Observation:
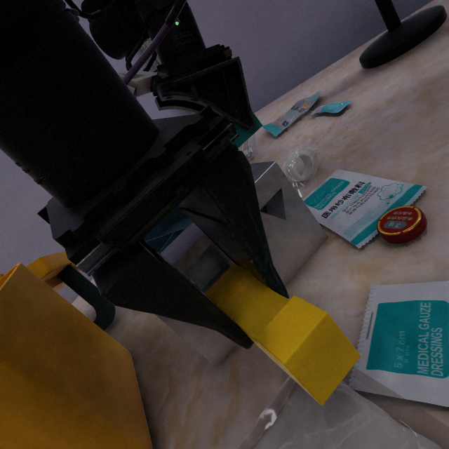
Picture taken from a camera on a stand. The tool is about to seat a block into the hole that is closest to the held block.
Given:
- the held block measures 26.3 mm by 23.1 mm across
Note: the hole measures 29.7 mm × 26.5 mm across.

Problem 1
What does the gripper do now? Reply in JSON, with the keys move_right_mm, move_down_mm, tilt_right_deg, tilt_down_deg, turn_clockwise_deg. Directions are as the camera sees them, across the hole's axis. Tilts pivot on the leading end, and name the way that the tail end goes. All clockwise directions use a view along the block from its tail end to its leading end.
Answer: {"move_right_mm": -2.0, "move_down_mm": -6.0, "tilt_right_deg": 1, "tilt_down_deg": 1, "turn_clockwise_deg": -2}
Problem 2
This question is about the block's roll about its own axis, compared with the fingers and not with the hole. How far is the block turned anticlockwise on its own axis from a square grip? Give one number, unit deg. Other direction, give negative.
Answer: -1
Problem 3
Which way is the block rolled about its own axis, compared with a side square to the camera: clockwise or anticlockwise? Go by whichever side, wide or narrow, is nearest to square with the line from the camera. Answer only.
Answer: Clockwise
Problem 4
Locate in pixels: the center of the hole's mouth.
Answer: (213, 272)
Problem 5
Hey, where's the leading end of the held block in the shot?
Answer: (232, 293)
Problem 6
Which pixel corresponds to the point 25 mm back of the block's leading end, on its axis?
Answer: (254, 308)
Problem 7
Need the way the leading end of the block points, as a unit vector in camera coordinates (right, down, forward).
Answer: [-0.39, -0.11, 0.91]
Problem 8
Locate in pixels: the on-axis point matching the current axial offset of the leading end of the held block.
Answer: (229, 283)
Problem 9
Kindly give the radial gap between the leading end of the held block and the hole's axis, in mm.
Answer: 6.3
